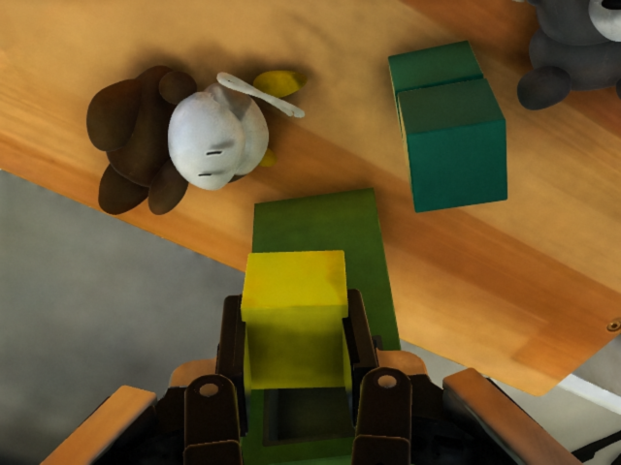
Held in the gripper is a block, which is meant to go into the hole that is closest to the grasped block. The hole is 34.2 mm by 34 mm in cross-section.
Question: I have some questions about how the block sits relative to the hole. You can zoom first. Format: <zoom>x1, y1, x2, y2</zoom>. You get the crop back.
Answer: <zoom>170, 175, 460, 465</zoom>
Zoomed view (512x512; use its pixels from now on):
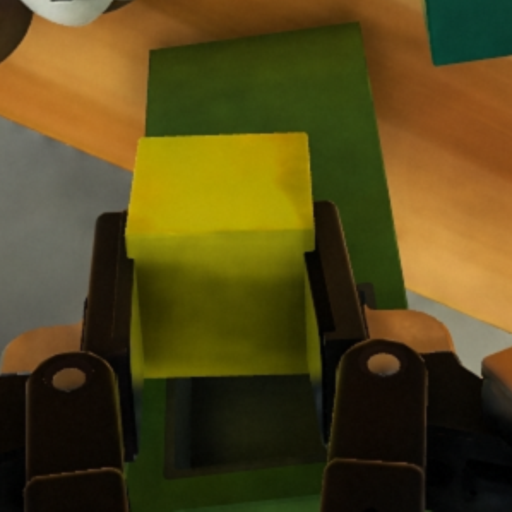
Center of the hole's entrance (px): [274, 374]
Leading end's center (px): [229, 320]
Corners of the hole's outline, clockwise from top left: [177, 312], [364, 289], [385, 446], [173, 470]
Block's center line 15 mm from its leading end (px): [225, 250]
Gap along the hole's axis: 5.0 mm
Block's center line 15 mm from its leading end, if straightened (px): [215, 260]
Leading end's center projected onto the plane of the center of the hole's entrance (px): [233, 339]
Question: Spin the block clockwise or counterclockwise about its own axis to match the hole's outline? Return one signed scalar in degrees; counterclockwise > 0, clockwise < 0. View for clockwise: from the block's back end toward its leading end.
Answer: 1
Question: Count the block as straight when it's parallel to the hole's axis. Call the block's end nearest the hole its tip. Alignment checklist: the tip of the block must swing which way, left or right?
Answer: right
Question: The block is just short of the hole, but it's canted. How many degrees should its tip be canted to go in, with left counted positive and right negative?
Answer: -8°
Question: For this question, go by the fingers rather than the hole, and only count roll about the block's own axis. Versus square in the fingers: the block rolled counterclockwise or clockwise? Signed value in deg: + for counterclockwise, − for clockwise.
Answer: -1
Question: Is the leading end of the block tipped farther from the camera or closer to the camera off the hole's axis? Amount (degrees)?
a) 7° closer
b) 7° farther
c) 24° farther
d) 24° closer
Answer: a
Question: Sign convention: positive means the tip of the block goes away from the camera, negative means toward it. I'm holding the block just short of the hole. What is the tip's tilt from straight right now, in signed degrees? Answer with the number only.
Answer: -7
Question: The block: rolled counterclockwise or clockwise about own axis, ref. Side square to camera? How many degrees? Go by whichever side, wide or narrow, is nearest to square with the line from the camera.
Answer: 3° clockwise
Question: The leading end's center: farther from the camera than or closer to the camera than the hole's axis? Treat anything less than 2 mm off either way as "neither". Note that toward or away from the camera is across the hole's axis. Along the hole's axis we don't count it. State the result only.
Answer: Farther
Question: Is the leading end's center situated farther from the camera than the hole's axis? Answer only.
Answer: Yes
